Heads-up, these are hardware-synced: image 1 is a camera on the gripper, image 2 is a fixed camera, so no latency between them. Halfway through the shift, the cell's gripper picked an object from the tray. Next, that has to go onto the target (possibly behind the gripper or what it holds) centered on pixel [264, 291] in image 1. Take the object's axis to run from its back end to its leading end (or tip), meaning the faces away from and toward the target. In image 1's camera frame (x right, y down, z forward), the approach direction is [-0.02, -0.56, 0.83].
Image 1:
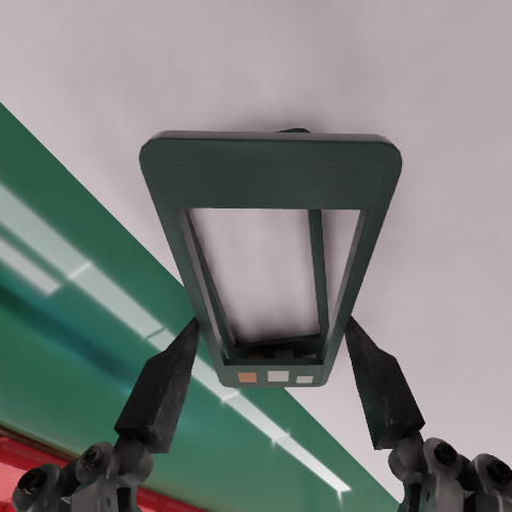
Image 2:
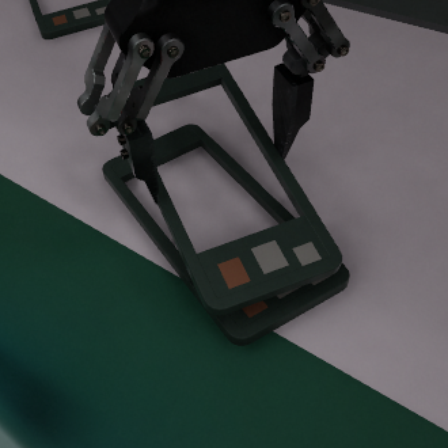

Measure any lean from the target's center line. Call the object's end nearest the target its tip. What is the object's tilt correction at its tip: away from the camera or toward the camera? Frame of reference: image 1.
The tip needs 12° away from the camera.
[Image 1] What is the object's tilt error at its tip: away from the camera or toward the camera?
The tip is off by 12° toward the camera.
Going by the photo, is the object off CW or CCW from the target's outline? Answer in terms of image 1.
It's off 10° CW.
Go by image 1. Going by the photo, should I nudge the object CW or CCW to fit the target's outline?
Nudge it 10° CCW.
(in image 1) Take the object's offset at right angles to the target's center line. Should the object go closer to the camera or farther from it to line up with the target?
Farther
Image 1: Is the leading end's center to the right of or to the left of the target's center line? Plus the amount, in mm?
Right, 5.4 mm
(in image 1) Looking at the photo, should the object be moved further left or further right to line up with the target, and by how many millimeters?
Further left, 5.4 mm
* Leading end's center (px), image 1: (273, 310)
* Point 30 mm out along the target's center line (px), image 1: (262, 324)
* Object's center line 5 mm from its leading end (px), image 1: (273, 318)
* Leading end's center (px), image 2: (214, 173)
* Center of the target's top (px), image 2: (211, 213)
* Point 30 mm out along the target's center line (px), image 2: (209, 177)
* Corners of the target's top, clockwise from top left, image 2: (97, 164), (194, 119), (358, 275), (237, 344)
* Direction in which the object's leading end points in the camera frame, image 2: [0.08, 0.52, 0.85]
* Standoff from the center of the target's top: 25.5 mm
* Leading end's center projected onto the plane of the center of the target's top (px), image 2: (216, 203)
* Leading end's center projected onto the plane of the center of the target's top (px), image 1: (273, 282)
